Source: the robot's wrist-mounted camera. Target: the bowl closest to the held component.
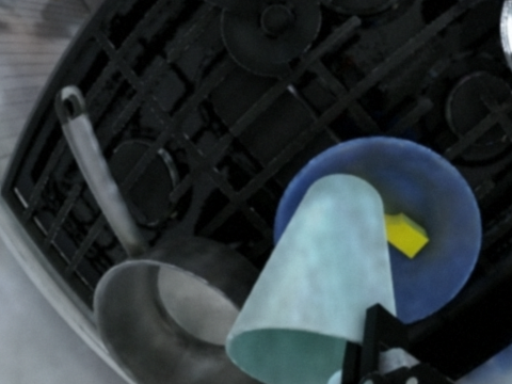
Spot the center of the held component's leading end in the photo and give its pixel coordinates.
[344, 203]
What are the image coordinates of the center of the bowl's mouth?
[378, 244]
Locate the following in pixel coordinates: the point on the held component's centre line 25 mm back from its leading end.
[339, 227]
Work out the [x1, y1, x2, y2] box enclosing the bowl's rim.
[276, 141, 478, 326]
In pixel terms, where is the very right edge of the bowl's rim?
[478, 241]
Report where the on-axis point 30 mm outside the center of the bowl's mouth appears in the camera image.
[380, 261]
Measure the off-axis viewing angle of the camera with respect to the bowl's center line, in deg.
24.8
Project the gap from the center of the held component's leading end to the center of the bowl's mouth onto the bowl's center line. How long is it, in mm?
13.8 mm
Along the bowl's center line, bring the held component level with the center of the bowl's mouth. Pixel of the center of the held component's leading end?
[345, 197]
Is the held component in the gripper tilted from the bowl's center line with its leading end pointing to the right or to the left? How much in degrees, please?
5.6° right
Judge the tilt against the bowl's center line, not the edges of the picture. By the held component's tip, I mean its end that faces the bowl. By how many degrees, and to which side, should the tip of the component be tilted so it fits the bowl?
5.6° to the left
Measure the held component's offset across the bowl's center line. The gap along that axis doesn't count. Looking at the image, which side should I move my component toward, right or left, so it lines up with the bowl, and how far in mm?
Right, 25.7 mm
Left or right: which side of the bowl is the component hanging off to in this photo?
left
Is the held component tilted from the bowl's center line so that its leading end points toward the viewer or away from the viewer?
Toward
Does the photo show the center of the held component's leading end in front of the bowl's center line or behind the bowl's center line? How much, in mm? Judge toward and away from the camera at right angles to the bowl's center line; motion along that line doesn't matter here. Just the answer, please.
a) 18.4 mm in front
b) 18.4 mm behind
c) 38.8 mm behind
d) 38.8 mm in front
d
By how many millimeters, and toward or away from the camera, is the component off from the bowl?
38.8 mm toward the camera.
